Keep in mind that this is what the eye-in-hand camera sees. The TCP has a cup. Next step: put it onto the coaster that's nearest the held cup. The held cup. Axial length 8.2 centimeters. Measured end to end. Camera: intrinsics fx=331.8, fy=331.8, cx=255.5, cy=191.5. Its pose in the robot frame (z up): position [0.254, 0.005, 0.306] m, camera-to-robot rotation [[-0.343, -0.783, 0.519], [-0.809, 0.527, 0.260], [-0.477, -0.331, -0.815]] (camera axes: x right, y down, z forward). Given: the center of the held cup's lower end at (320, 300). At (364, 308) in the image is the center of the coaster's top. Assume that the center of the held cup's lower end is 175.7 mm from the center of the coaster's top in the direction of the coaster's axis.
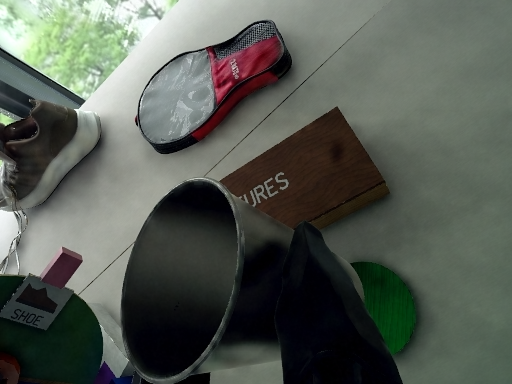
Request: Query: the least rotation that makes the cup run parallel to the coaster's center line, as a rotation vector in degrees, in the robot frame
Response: [12, -9, 0]

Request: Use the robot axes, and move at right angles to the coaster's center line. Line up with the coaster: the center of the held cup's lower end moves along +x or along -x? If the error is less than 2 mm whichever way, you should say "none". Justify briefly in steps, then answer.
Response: Move right ≈ -16.2 mm, along [-0.39, -0.92, 0.00]
Move toward the bottom of the picture ≈ -4.1 mm, along [-0.92, 0.39, 0.00]
x: -16.2 × -0.39 + -4.1 × -0.92 = 10.1 mm
Final answer: +x

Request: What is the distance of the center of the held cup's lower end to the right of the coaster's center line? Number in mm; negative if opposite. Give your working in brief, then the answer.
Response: Leading end at (320, 300), coaster at (364, 308)
Gap along the axis ≈ 175.7 mm
Pushed straight on, it lands at (383, 312)
Its miss has a component of 18.4 px right
Scale that way ≈ 1.14 px/mm
Offset = 18.4 / 1.14 = 16.1 mm
Final answer: 16.1

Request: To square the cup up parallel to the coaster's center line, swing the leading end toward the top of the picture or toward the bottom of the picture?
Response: Up

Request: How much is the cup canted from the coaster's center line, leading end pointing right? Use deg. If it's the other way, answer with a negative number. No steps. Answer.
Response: 15

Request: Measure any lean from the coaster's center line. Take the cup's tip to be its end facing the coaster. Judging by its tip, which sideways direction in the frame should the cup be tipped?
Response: Left

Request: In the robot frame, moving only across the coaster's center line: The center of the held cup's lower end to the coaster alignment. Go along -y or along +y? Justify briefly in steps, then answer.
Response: Move right ≈ -16.2 mm, along [-0.39, -0.92, 0.00]
Move toward the bottom of the picture ≈ -4.1 mm, along [-0.92, 0.39, 0.00]
y: -16.2 × -0.92 + -4.1 × 0.39 = 13.3 mm
Final answer: +y

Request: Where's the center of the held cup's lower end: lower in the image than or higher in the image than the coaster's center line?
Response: Lower

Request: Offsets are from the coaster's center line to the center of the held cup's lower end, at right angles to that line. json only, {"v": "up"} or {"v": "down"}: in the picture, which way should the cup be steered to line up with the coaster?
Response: {"v": "up"}
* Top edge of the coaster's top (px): (358, 261)
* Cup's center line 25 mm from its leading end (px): (287, 293)
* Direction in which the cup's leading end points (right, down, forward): [0.68, 0.33, 0.65]
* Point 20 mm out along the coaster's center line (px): (359, 307)
